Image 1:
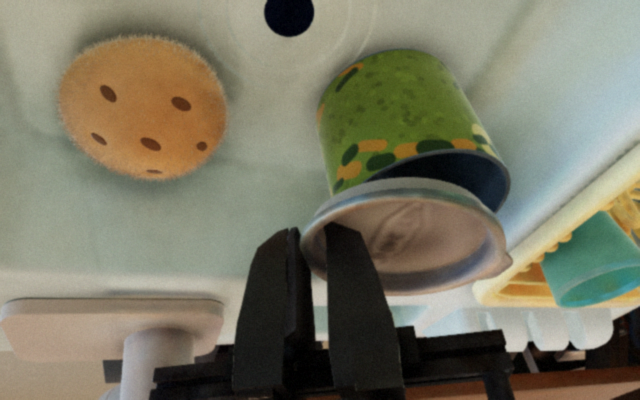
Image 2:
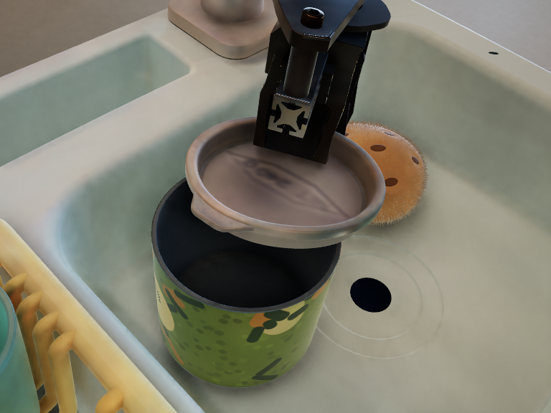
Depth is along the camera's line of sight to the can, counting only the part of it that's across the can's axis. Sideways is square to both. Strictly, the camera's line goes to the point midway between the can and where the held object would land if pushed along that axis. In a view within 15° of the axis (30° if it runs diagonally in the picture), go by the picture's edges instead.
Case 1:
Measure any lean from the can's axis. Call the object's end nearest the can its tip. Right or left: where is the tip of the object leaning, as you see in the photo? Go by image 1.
right
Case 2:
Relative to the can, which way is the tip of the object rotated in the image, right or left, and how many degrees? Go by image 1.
Right, 11 degrees
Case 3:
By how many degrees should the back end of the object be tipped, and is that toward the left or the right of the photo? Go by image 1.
11°, toward the right.
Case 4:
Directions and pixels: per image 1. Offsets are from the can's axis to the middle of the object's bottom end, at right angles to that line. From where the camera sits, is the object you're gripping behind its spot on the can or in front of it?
In front
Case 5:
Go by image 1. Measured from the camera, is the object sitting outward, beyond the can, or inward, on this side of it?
Inward
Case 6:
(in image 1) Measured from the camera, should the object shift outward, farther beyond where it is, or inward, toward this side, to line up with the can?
Outward
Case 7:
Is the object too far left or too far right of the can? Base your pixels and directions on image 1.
left
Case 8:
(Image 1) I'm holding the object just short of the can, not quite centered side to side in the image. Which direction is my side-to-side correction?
Rightward.
